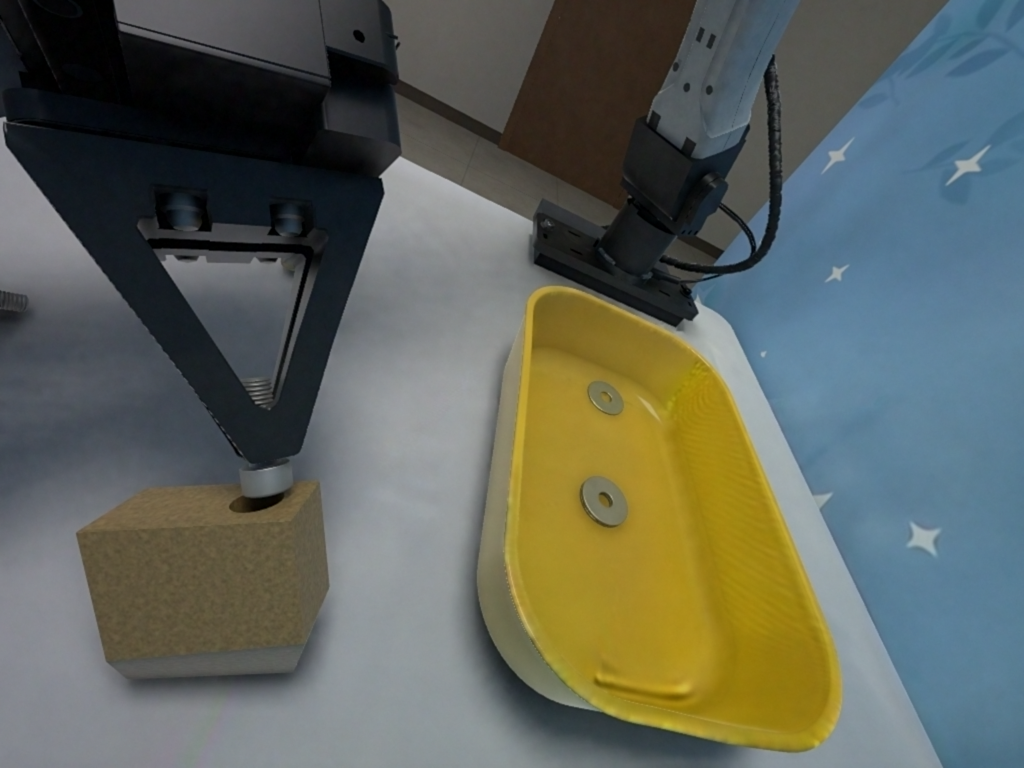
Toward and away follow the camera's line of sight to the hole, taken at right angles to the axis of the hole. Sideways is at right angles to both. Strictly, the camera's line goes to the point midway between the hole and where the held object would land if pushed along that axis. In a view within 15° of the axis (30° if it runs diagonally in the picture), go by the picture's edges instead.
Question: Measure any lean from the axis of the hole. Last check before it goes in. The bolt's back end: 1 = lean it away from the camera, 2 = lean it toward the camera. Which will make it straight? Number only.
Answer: 2
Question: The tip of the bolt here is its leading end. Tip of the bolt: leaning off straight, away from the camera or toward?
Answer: Toward
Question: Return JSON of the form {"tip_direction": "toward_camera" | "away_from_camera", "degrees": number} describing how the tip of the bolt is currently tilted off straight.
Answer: {"tip_direction": "toward_camera", "degrees": 8}
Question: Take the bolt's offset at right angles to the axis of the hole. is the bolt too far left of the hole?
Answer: no
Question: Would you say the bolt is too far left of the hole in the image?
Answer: No
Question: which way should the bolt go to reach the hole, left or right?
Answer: left
